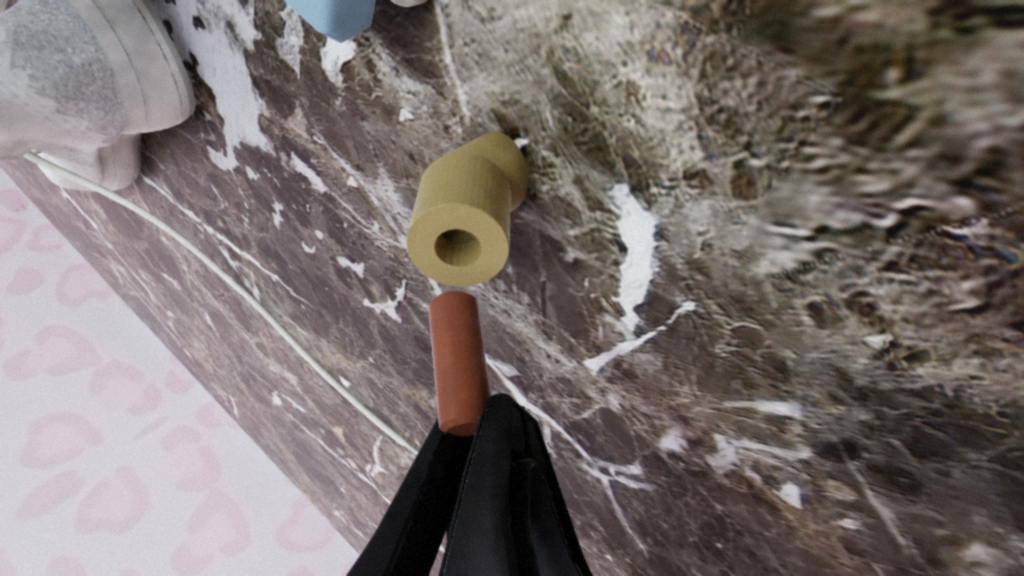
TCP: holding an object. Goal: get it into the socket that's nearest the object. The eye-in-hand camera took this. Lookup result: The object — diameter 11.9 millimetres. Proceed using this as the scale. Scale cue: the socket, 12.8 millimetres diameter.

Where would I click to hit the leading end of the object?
(452, 300)
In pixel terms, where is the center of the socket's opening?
(457, 248)
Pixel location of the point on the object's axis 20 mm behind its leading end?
(461, 377)
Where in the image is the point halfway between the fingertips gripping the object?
(485, 422)
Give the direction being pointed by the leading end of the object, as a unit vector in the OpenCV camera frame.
[-0.16, -0.85, 0.50]
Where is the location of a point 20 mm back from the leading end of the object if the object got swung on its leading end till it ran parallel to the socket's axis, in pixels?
(444, 363)
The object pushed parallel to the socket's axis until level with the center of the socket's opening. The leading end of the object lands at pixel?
(459, 246)
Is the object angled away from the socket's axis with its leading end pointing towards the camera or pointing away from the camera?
Towards
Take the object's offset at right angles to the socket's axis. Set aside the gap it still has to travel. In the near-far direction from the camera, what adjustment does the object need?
Move it farther from the camera.
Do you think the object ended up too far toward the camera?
Yes
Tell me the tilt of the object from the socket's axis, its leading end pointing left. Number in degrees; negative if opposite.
+12
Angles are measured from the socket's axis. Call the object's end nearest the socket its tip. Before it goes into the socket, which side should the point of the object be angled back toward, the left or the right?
It should be angled back toward the right.
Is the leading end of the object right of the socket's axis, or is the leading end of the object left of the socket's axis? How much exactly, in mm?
0 mm
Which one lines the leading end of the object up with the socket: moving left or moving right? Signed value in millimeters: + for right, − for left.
0
